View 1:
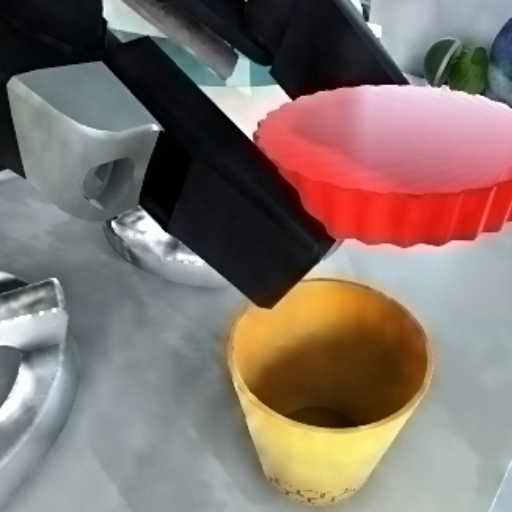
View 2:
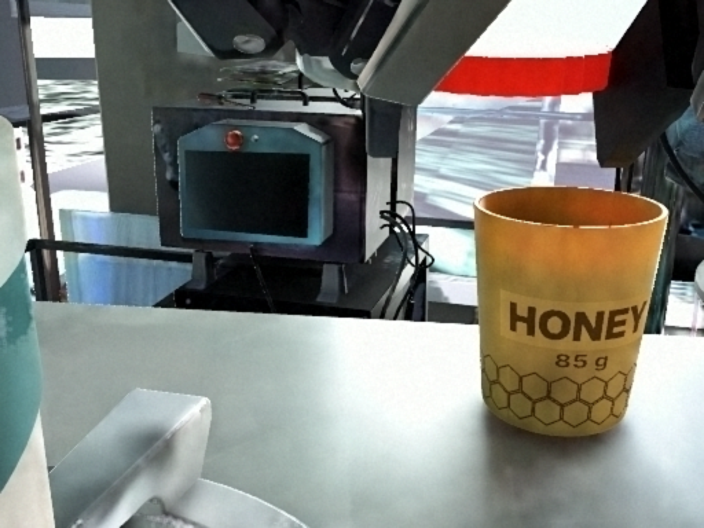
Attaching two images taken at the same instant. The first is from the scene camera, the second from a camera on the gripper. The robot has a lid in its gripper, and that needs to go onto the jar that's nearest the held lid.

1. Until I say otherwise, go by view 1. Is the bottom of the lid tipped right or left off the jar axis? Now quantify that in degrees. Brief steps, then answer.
Bottom at [392, 173]
10 mm back along its center line: [400, 111]
If it were straight, that would be at [405, 112]
The difference has a component of 5.3 px left
At about 6.0 px/mm, that's 5.3 / 6.0 = 0.9 mm
Its top leans asin(0.9 / 10) = 5° that way, so its bottom points right
Answer: Right, 5°
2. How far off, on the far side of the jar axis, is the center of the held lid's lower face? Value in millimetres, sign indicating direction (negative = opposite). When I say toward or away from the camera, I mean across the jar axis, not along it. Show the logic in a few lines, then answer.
View 1: bottom at [392, 173], jar at [331, 342]
View 2: bottom at [494, 78], jar at [568, 203]
Let g be the gap along the axis, d the offset away from view 1's camera, and s the offset to the right in view 1
s ≈ 6.3 mm
In view 1 it looks 32.9 mm out along the axis: 0.67 g + 0.74 d - 0.04 s = 32.9
In view 2 it looks 27.5 mm out along the axis: 0.98 g - 0.12 d + 0.18 s = 27.5
Solving: g = 29.2 mm, d = 18.4 mm
Answer: 18.4
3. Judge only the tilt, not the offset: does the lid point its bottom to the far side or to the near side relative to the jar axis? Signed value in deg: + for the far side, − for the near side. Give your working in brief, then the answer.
If it were straight, the lid would be seen about 66° from end-on
It's seen about 67° from end-on
Its top leans 67 - 66 = 1° to the far side, so its bottom points to the near side
Answer: -1
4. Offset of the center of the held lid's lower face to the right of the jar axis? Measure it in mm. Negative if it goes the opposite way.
6.3
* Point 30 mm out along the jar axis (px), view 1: [348, 215]
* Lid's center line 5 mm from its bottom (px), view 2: [496, 55]
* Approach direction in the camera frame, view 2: [0.00, 0.95, 0.30]
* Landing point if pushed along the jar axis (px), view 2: [487, 203]
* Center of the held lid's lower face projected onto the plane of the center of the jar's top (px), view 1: [367, 293]
